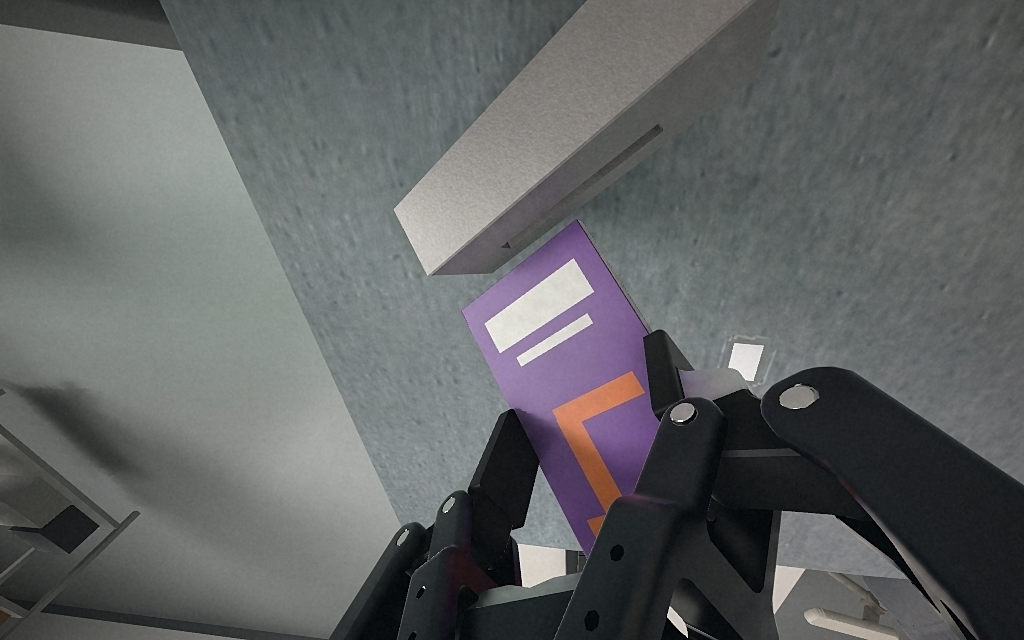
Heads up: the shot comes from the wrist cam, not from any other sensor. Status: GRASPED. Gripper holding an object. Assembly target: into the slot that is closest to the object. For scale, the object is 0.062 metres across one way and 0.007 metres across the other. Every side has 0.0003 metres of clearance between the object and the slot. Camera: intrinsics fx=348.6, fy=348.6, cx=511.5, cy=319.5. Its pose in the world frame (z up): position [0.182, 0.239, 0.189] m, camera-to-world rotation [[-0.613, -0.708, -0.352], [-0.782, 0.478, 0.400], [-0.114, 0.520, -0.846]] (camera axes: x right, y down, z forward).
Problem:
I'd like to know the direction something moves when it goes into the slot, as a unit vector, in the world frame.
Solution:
[0.86, 0.00, -0.51]
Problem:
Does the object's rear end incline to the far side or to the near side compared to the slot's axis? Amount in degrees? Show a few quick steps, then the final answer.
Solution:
If it were straight, the object would be seen about 76° from end-on
It's seen about 71° from end-on
Its rear end leans 76 - 71 = 5° to the near side, so its leading end points to the far side
Answer: near side, 5 degrees
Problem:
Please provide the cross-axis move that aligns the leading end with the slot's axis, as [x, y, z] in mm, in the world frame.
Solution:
[5.1, -34.0, 8.6]
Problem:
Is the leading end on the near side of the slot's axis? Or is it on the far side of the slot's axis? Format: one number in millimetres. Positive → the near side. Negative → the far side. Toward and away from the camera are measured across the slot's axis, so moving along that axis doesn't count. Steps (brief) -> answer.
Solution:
Leading end at (516, 270), slot at (573, 195)
Gap along the axis ≈ 7.7 mm
Pushed straight in, it lands at (507, 253)
Its miss has a component of 14.8 px to the far side
Scale that way ≈ 0.87 px/mm
Offset = 14.8 / 0.87 = 17.0 mm
Answer: -17.0
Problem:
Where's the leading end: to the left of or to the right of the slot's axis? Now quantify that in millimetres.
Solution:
left, 31.0 mm
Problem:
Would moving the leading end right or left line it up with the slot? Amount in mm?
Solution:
right, 31.0 mm
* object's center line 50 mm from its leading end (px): (580, 383)
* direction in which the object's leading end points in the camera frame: [-0.47, -0.86, 0.21]
